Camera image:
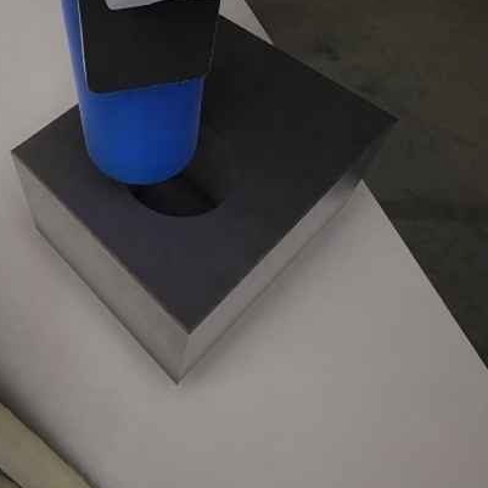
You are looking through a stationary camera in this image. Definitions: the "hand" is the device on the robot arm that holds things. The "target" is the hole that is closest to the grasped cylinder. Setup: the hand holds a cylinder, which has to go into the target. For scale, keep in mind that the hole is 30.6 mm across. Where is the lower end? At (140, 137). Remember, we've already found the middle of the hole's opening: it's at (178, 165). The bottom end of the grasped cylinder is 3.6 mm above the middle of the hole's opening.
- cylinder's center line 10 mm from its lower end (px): (139, 114)
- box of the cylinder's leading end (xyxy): [85, 95, 196, 185]
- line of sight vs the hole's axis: 33 degrees
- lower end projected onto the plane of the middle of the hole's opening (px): (140, 145)
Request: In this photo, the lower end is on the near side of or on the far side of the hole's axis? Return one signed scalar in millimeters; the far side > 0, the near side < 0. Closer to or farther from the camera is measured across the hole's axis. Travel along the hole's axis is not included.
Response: 5.7
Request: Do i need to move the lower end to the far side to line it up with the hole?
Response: no
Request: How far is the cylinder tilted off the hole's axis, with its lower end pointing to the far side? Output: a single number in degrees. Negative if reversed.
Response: 0
